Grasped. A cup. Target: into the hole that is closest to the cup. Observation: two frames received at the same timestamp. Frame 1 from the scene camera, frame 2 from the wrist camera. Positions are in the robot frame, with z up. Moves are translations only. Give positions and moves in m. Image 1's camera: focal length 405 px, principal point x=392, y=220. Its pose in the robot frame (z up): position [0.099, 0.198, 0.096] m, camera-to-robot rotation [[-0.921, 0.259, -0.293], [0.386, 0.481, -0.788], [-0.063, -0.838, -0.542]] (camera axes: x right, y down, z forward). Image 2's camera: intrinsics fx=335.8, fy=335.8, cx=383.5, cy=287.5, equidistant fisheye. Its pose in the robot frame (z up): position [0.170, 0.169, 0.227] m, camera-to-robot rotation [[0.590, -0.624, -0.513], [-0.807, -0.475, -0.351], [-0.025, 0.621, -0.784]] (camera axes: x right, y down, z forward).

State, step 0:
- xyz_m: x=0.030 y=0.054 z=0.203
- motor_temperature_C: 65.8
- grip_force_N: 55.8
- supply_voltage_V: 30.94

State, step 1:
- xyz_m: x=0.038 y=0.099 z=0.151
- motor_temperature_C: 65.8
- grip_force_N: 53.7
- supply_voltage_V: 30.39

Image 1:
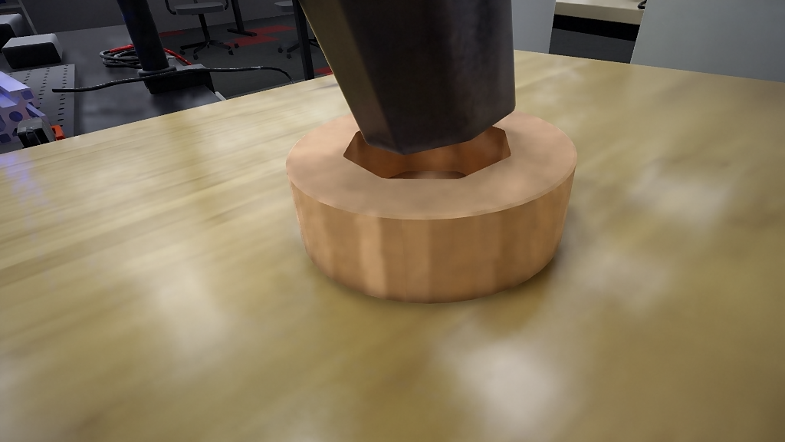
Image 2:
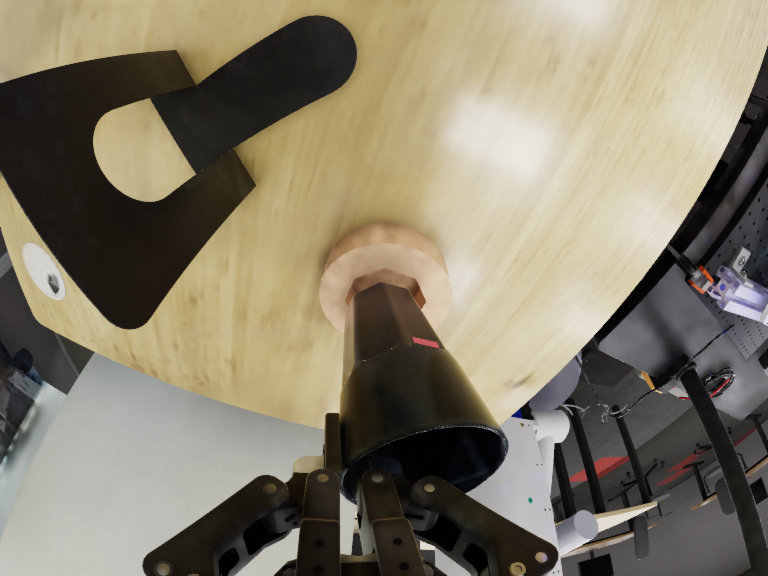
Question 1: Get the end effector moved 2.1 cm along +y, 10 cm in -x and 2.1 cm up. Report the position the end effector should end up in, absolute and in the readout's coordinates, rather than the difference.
x=-0.062 y=0.120 z=0.172
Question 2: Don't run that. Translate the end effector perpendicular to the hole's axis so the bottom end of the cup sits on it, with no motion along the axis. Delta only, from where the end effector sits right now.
x=0.005 y=0.001 z=0.000
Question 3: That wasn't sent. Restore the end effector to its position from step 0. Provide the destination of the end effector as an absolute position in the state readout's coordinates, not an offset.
x=0.030 y=0.054 z=0.203
